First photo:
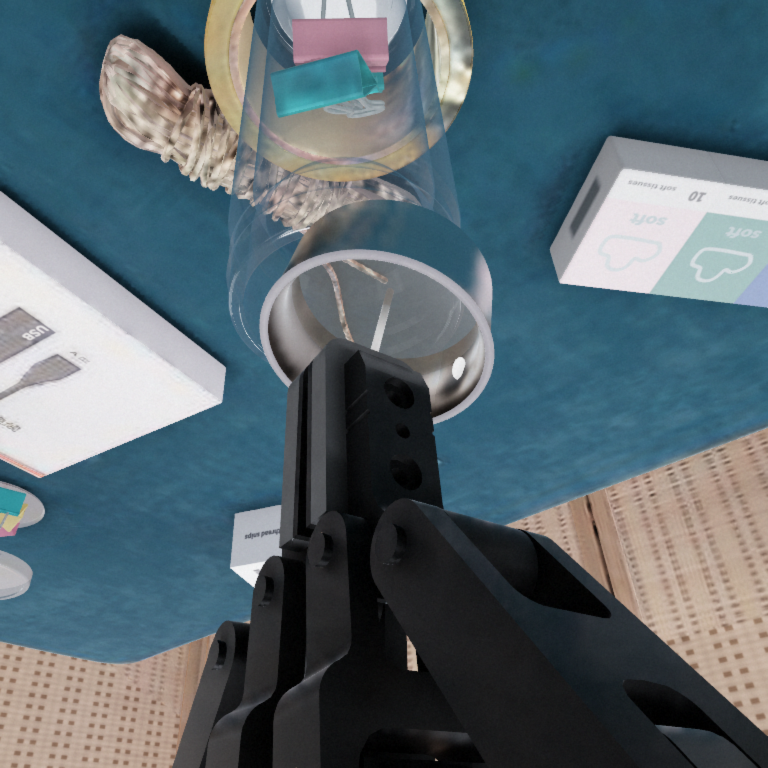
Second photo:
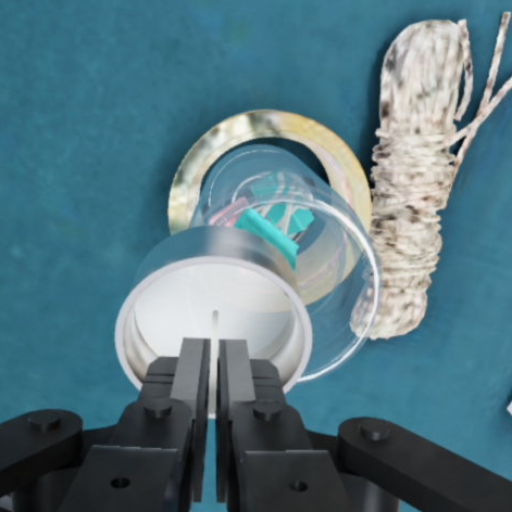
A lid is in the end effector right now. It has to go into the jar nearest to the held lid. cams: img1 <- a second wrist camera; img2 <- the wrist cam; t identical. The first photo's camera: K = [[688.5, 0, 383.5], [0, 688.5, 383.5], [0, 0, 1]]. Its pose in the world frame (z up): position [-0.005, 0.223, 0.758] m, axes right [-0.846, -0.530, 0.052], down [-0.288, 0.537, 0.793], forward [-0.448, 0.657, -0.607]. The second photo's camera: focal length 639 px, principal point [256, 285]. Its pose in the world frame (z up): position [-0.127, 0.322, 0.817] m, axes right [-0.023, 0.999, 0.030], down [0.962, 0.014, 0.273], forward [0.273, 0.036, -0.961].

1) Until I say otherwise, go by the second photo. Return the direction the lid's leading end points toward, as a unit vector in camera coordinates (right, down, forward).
[-0.04, -0.50, 0.86]

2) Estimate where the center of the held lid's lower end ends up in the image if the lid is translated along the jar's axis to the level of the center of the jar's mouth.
[216, 292]

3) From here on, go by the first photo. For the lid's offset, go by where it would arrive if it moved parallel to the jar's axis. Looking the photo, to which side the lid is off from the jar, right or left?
Right

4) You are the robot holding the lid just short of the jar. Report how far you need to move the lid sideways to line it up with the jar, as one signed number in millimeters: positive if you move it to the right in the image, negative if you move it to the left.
-11 mm

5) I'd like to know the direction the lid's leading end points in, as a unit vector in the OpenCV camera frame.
[0.17, -0.70, 0.69]

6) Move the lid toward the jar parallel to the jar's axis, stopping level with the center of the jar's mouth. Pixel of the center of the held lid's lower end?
[388, 265]

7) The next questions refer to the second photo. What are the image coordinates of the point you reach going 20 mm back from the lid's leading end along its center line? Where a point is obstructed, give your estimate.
[214, 340]

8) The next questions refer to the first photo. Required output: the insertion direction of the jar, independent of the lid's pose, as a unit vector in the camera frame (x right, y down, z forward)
[-0.05, -0.79, 0.61]

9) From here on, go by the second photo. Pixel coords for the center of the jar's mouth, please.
[281, 293]

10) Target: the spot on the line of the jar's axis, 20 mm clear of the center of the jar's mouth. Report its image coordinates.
[286, 315]

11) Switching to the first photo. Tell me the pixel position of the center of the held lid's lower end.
[390, 289]

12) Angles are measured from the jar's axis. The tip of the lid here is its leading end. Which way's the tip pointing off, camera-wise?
Away from the camera.

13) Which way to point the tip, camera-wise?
Toward the camera.

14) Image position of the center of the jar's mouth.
[347, 313]

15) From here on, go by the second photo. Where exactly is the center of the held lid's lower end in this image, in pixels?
[215, 300]

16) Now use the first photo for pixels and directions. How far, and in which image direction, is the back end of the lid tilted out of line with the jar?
12° to the left

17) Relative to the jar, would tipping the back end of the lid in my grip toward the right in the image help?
Yes

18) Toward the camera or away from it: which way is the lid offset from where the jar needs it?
Toward

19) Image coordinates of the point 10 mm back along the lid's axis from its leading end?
[383, 316]

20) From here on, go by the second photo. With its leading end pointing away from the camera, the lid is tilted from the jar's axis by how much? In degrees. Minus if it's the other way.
-14

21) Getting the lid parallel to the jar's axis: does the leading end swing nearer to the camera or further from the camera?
further

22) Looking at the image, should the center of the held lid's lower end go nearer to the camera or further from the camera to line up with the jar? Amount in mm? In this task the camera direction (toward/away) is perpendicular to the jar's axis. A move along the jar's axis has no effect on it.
further, 2 mm
